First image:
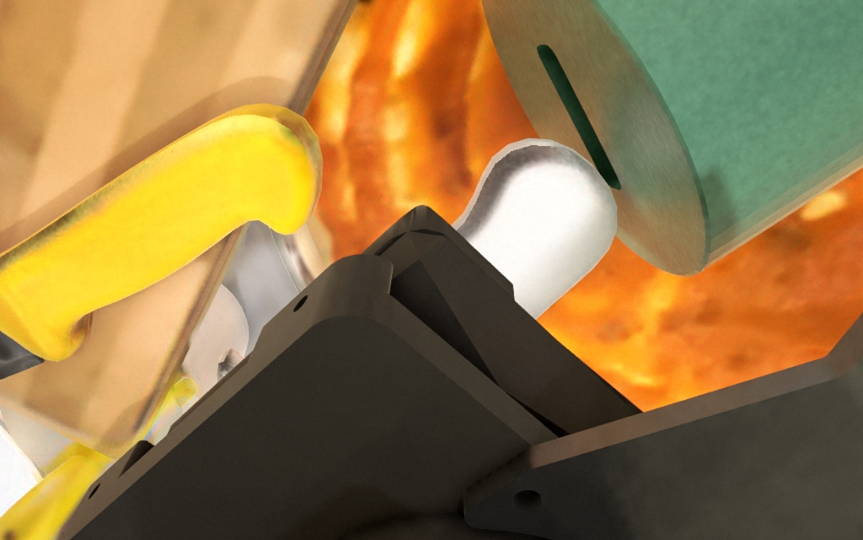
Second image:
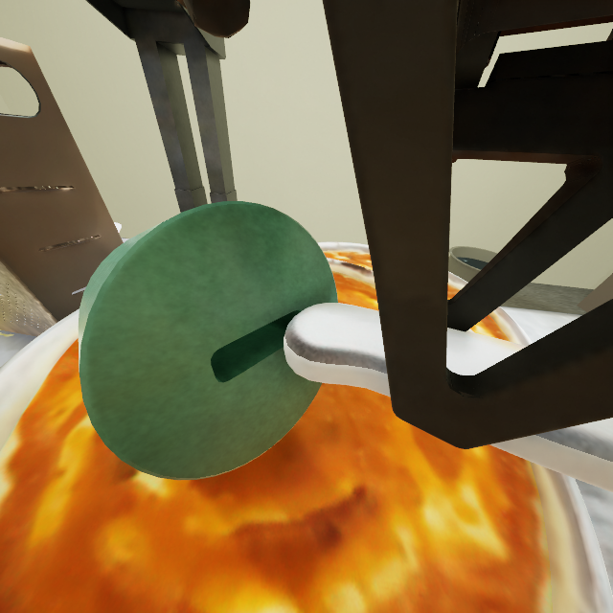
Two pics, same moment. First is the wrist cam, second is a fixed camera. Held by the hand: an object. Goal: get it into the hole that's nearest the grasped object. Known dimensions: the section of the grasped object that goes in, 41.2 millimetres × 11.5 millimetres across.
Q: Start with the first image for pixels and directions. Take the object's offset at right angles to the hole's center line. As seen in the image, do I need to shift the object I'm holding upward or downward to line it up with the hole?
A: upward
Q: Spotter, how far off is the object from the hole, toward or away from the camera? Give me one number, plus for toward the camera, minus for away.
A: -2 mm
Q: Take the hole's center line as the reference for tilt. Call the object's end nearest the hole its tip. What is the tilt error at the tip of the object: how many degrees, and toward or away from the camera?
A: 15° toward the camera
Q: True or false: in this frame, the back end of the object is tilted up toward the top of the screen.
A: False
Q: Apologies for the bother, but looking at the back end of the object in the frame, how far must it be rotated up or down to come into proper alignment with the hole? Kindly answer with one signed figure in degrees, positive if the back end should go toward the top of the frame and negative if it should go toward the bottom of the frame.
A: +7°
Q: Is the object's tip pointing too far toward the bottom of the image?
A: No
